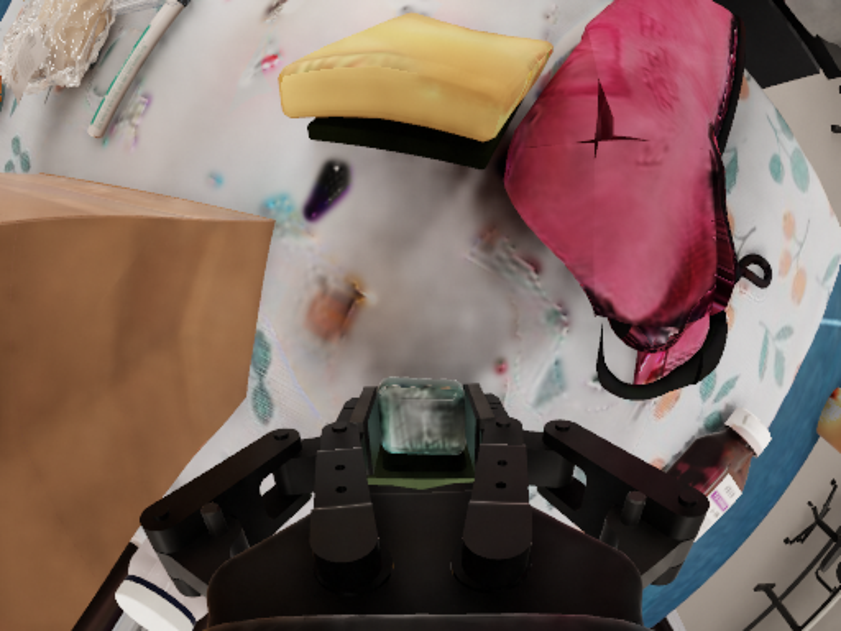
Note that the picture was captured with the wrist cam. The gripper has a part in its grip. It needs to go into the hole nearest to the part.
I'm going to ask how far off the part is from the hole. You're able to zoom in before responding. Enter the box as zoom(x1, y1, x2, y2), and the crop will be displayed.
zoom(320, 350, 500, 530)
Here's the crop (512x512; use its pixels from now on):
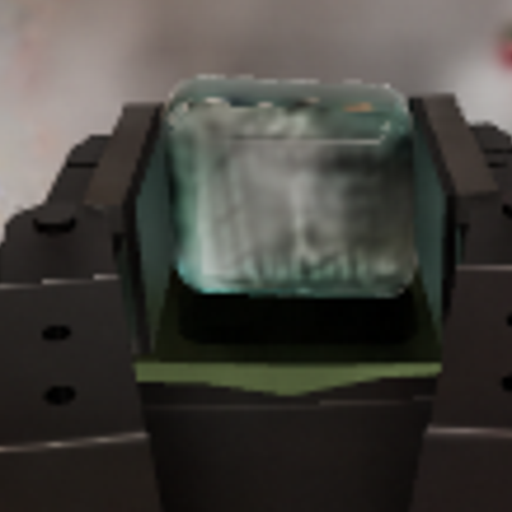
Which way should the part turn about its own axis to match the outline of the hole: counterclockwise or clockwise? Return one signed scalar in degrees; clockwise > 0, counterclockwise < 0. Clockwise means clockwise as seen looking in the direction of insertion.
-2.0
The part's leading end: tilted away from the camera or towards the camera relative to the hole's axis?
Towards
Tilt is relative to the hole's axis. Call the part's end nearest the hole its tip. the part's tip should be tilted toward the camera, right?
no
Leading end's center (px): (295, 279)
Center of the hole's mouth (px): (297, 311)
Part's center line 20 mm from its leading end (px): (299, 163)
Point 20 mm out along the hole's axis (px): (299, 204)
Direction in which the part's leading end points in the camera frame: [-0.02, 0.99, 0.15]
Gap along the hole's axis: 6 mm
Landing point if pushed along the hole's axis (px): (294, 310)
